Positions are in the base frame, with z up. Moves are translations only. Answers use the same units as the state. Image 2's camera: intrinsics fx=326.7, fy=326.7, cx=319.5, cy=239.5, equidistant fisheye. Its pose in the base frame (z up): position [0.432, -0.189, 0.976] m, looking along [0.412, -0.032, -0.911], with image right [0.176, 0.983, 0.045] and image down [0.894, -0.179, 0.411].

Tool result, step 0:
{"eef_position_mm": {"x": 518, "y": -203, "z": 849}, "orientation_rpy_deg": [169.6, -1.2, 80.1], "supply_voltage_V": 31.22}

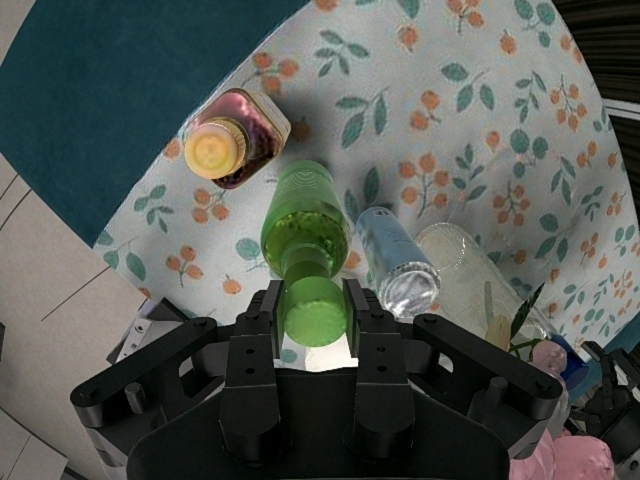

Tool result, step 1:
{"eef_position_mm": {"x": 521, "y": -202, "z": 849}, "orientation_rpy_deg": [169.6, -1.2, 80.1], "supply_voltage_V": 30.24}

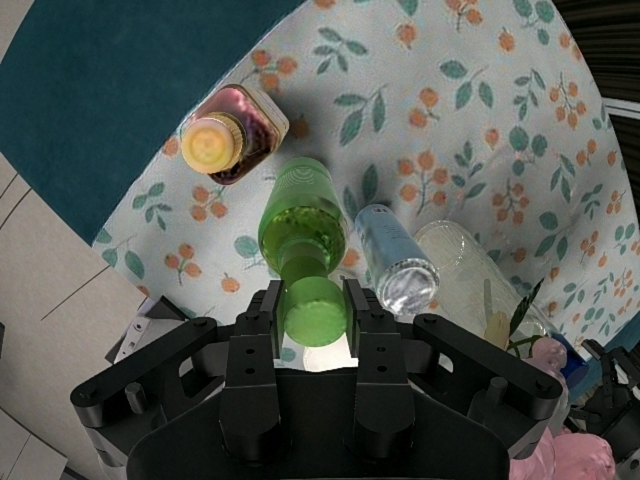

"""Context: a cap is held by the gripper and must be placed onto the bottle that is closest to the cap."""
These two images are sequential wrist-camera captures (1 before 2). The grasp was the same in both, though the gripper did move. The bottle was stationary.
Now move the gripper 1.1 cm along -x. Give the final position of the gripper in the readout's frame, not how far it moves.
{"x": 510, "y": -202, "z": 849}
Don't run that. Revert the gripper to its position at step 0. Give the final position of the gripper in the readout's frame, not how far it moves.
{"x": 518, "y": -203, "z": 849}
